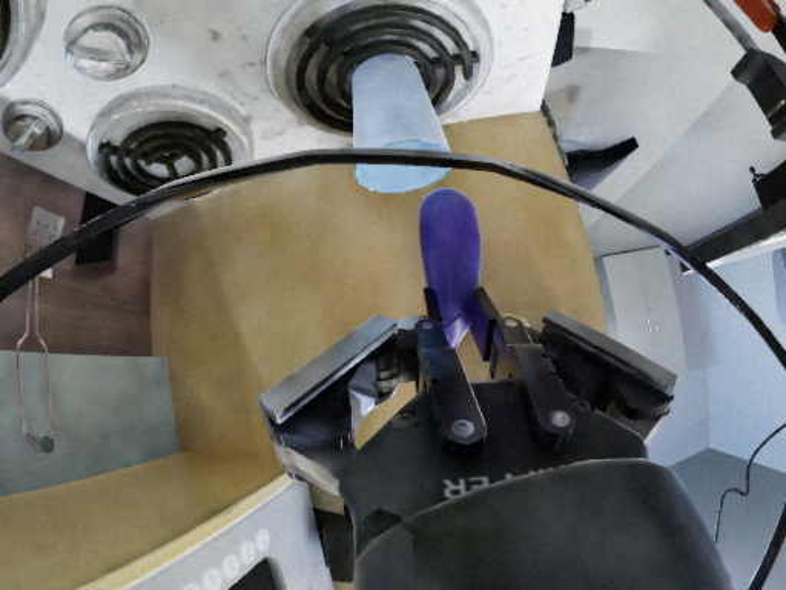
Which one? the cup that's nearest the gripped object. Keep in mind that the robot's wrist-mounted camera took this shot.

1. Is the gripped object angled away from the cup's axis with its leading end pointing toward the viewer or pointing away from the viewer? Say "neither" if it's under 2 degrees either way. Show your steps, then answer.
If it were straight, the gripped object would be seen about 64° from end-on
It's seen about 74° from end-on
Its rear end leans 74 - 64 = 10° away from the viewer, so its leading end points toward the viewer
Answer: Toward

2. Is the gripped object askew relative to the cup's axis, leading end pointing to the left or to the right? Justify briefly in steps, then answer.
Leading end at (444, 188)
50 mm back along its center line: (452, 283)
If it were straight, that would be at (463, 280)
The difference has a component of 10.4 px to the left
At about 2.0 px/mm, that's 10.4 / 2.0 = 5.2 mm
Its rear end leans asin(5.2 / 50) = 6° that way, so its leading end points to the right
Answer: Right

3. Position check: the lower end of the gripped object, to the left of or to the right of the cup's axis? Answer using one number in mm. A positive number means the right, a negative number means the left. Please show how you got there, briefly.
Leading end at (444, 188), cup at (404, 169)
Gap along the axis ≈ 5.2 mm
Pushed straight in, it lands at (442, 180)
Its miss has a component of 34.6 px to the right
Scale that way ≈ 1.97 px/mm
Offset = 34.6 / 1.97 = 17.6 mm
Answer: +17.6

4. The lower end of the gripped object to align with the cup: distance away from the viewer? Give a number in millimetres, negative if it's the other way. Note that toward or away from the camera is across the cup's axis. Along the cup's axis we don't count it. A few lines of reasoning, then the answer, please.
Leading end at (444, 188), cup at (404, 169)
Gap along the axis ≈ 5.2 mm
Pushed straight in, it lands at (442, 180)
Its miss has a component of 17.8 px away from the viewer
Scale that way ≈ 0.95 px/mm
Offset = 17.8 / 0.95 = 18.7 mm
Answer: -18.7
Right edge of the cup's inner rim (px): (451, 160)
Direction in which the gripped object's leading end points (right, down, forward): [-0.07, -1.00, -0.02]
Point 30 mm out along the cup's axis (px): (414, 225)
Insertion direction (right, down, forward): [-0.15, -0.97, 0.18]
